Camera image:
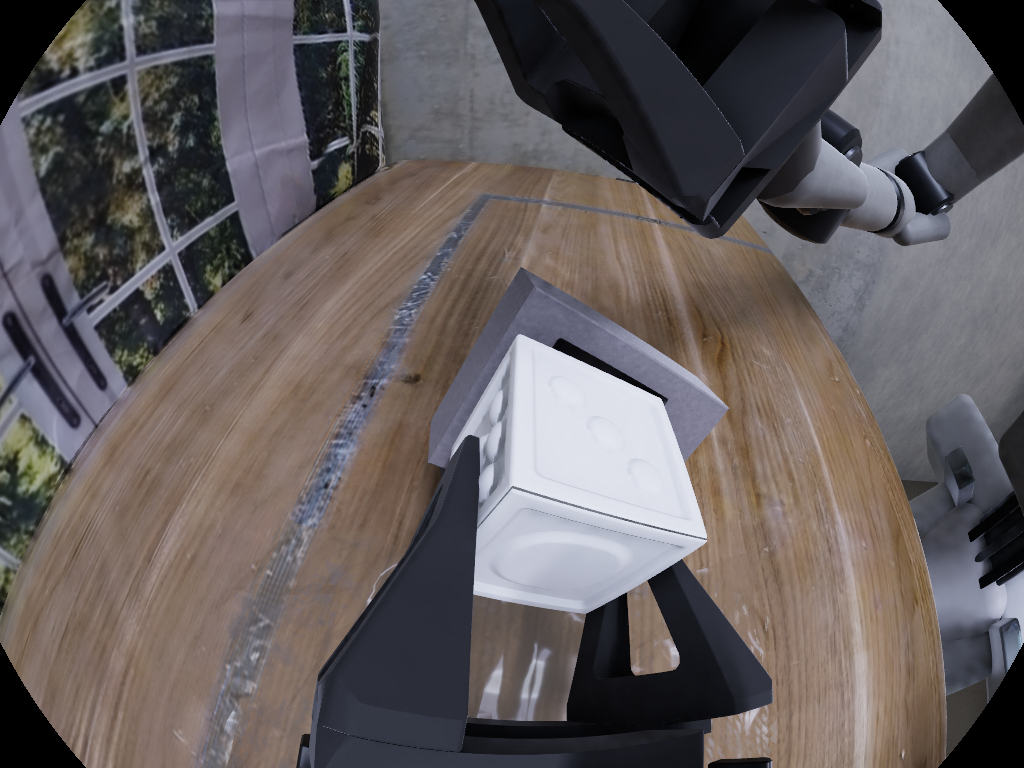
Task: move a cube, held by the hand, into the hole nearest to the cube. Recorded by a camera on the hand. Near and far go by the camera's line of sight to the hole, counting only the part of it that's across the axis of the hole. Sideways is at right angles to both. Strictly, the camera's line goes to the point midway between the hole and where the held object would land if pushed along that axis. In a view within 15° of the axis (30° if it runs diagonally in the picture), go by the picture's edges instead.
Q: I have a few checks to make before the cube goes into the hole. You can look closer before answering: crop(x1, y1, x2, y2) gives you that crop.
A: crop(290, 160, 710, 580)
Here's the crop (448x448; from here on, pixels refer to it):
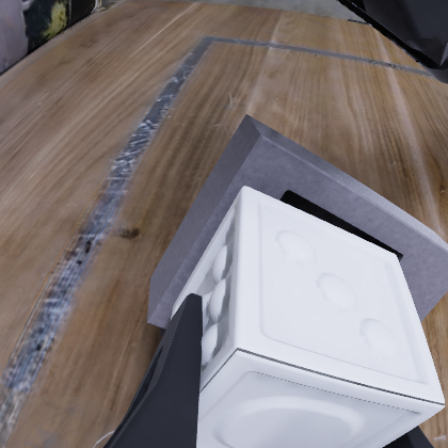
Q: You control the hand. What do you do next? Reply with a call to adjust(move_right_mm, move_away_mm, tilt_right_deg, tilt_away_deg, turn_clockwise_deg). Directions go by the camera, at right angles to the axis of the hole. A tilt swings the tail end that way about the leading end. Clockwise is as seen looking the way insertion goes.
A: adjust(7.4, 13.6, 12, -5, 5)
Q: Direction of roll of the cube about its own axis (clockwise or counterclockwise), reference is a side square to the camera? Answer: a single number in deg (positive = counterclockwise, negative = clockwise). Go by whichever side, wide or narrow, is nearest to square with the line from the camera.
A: -33
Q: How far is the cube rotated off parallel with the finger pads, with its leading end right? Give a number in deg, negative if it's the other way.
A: 0
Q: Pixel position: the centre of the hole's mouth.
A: (306, 286)
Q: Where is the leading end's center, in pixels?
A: (280, 281)
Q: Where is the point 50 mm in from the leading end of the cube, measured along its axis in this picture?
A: (287, 427)
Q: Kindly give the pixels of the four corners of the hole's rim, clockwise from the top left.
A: (287, 188), (404, 255), (319, 357), (202, 315)
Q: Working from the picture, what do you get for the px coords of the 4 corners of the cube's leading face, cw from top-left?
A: (243, 182), (397, 253), (305, 350), (172, 305)
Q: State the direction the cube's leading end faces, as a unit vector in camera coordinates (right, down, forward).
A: [0.03, -0.62, 0.78]
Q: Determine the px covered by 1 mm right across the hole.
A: 2.8
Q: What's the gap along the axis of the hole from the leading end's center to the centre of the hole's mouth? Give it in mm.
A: 9.8 mm
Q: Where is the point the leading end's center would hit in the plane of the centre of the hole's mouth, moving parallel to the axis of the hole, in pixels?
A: (274, 265)
